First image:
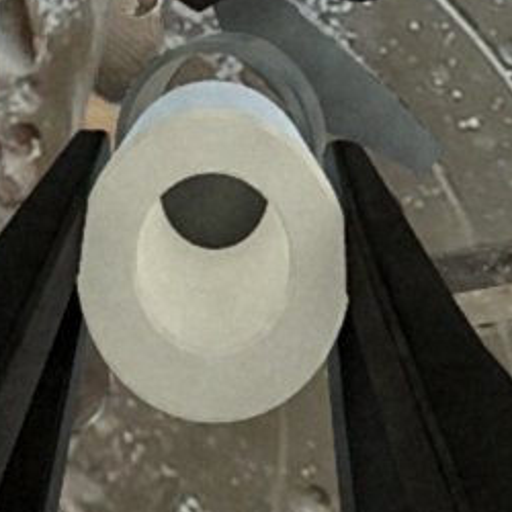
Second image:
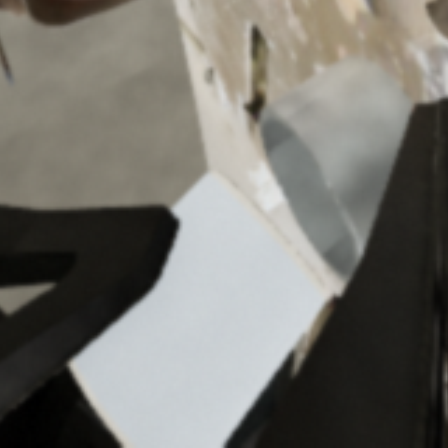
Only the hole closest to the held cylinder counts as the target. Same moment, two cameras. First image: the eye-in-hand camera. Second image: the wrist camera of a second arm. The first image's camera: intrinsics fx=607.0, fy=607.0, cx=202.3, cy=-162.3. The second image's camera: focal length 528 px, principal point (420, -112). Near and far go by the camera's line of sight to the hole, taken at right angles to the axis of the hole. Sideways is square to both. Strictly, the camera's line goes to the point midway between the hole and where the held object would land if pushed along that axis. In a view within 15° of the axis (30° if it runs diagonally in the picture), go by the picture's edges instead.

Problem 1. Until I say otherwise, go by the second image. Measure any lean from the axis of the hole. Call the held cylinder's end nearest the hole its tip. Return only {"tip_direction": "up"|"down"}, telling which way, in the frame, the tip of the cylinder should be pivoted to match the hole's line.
{"tip_direction": "down"}
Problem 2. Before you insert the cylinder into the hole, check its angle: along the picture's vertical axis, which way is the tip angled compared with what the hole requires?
Up
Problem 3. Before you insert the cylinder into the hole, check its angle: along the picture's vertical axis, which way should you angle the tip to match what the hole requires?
Down
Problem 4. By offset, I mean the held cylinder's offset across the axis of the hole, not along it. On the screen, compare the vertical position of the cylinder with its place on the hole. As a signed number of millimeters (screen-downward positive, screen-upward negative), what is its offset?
+1.0 mm
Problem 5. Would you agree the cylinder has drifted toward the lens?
No
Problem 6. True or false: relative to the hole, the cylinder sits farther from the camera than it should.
True
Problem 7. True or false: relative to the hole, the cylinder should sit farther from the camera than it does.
False
